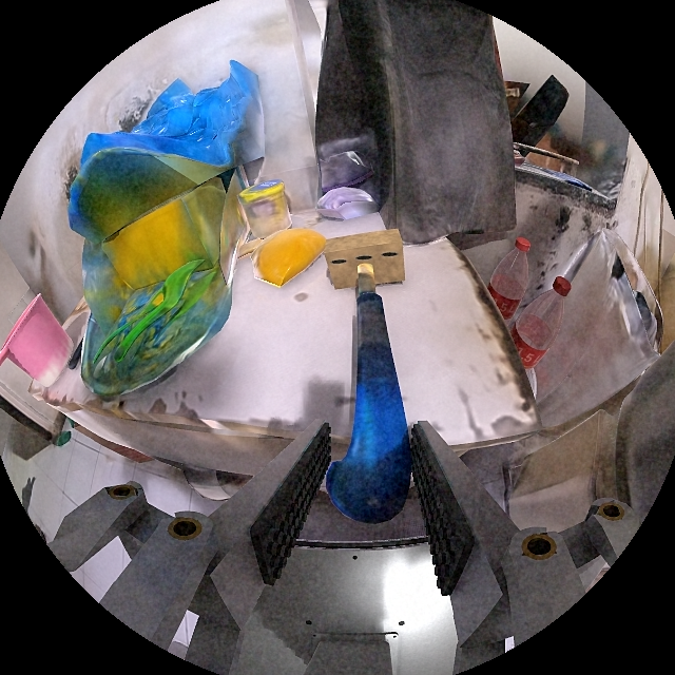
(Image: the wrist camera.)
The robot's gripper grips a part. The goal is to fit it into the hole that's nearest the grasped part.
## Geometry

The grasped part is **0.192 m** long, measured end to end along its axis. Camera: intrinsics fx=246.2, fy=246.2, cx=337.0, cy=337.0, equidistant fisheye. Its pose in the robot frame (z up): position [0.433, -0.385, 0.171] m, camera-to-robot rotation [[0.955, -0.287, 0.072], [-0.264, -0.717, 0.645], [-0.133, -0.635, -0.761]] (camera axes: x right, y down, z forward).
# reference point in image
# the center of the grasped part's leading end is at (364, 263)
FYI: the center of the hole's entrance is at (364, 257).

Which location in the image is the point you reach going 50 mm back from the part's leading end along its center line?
(368, 298)

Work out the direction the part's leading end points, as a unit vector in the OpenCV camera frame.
[0.04, -0.73, 0.68]

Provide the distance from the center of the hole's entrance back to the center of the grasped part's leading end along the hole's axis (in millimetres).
17.2 mm

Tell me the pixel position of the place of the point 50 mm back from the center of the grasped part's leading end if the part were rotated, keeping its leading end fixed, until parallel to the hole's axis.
(367, 301)

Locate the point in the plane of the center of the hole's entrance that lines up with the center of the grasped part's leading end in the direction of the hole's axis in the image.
(364, 253)

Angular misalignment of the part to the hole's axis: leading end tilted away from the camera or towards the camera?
away

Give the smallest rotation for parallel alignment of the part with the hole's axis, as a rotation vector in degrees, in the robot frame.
[3, -1, -1]

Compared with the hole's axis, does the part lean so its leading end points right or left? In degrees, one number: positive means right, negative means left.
-1

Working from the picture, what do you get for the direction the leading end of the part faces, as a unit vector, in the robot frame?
[0.30, 0.95, -0.06]

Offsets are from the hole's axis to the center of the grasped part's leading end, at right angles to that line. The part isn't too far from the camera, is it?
No, it isn't.

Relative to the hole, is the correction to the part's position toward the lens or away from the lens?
Away from the lens

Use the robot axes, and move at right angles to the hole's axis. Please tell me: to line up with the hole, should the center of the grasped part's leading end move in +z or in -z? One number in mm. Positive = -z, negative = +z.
+4.6
